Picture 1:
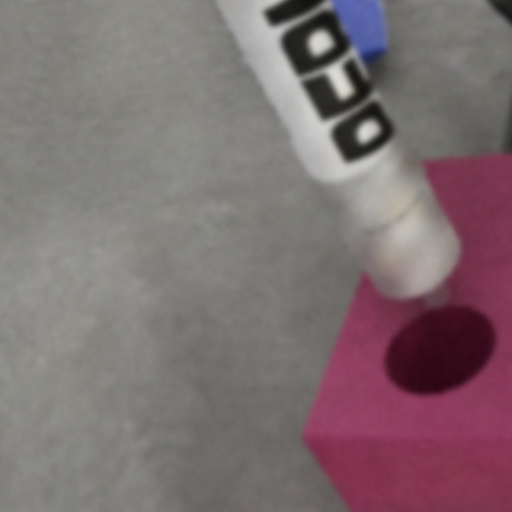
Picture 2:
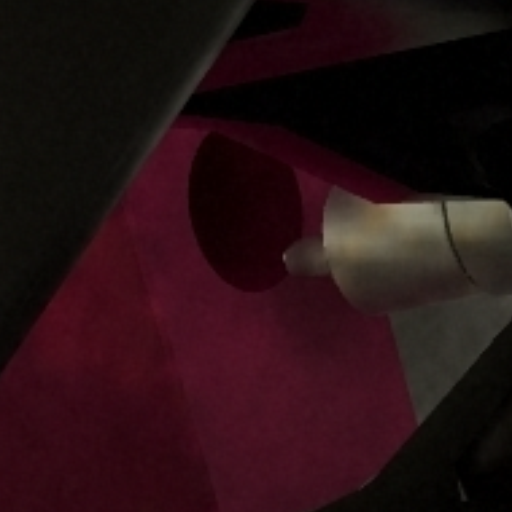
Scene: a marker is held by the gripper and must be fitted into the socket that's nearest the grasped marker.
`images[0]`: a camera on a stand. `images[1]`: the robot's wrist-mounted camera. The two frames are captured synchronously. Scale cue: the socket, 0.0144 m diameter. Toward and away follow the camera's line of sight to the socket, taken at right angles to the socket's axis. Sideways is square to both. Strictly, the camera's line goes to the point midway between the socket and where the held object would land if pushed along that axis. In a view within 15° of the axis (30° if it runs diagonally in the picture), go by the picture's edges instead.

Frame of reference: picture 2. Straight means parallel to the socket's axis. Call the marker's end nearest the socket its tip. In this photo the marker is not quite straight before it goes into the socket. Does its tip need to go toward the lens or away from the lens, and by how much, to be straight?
Away from the lens, 4°

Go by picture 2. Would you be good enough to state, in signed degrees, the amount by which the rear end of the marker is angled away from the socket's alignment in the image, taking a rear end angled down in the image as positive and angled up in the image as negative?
-4°

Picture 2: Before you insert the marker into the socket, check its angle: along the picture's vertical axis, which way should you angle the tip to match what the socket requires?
Up

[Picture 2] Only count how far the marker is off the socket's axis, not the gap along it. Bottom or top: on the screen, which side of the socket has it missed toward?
bottom

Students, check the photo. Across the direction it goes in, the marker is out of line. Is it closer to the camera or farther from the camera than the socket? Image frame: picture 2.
Farther
